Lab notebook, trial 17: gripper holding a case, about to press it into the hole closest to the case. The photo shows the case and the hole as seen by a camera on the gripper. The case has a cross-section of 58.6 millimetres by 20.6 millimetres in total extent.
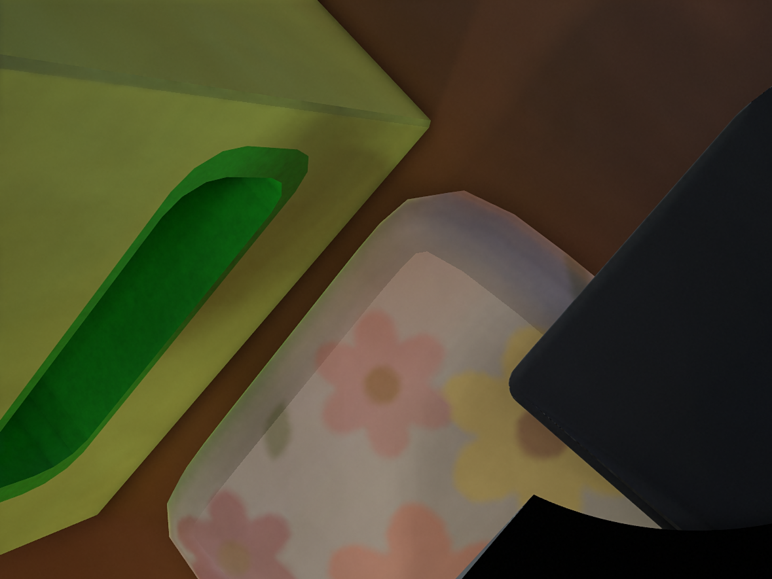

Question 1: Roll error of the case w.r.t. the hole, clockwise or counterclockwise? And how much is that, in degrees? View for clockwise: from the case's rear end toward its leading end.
Clockwise, 6°
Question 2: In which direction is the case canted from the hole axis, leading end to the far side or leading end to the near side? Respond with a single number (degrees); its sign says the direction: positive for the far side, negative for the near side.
-4
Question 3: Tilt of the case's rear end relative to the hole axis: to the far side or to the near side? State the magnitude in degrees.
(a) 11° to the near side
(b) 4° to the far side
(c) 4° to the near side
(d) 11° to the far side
b
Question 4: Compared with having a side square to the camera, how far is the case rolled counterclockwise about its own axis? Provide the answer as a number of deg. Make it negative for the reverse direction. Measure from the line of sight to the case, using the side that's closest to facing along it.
22
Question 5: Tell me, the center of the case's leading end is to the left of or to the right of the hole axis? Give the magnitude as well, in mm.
Right, 16 mm
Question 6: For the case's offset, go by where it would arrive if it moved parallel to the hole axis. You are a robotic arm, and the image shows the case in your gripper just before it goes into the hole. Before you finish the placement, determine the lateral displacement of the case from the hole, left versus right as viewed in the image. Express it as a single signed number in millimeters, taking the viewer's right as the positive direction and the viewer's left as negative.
+16 mm
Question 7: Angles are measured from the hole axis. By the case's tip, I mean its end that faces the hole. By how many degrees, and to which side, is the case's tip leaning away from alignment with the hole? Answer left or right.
9 degrees, left
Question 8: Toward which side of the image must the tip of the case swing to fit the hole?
Right
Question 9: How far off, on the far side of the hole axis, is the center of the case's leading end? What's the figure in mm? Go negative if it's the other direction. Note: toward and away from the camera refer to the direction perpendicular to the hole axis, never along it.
-7
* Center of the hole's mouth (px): [118, 345]
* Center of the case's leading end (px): [289, 343]
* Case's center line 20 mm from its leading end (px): [413, 453]
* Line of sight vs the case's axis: 79°
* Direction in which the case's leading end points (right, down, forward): [-0.75, -0.65, 0.11]
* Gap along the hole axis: 16 mm
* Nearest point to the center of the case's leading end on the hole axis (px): [192, 439]
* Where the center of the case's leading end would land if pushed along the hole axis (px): [211, 250]
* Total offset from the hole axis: 18 mm
